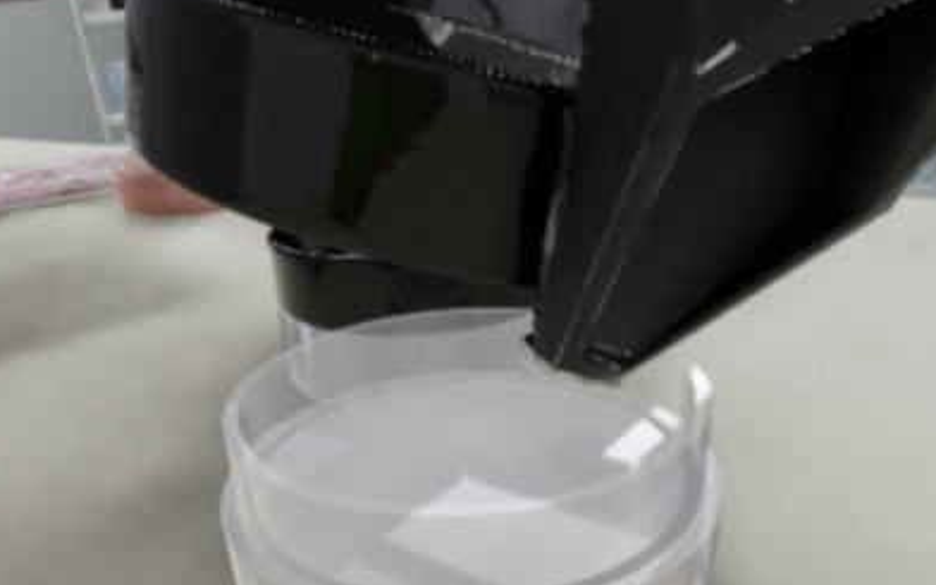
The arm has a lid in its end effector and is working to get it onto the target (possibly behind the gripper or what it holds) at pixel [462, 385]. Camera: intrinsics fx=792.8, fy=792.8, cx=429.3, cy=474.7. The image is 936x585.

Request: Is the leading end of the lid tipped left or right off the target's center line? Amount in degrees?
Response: Left, 15 deg
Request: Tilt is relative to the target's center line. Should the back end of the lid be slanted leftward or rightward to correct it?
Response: It should be slanted leftward.
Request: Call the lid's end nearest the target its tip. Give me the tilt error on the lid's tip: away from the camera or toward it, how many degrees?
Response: Away from the camera, 2°
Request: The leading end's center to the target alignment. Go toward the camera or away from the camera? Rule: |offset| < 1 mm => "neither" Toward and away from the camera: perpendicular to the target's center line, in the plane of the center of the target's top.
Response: neither
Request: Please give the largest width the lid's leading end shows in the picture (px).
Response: 621 px
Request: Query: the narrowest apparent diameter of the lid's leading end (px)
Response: 140 px
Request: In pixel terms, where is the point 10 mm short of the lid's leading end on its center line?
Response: [466, 56]
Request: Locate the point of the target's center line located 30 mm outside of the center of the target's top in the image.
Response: [446, 49]
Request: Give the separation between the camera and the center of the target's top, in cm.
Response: 8.1 cm
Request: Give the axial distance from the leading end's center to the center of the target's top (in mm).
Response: 19.8 mm
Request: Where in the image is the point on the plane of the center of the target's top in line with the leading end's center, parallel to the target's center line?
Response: [452, 386]
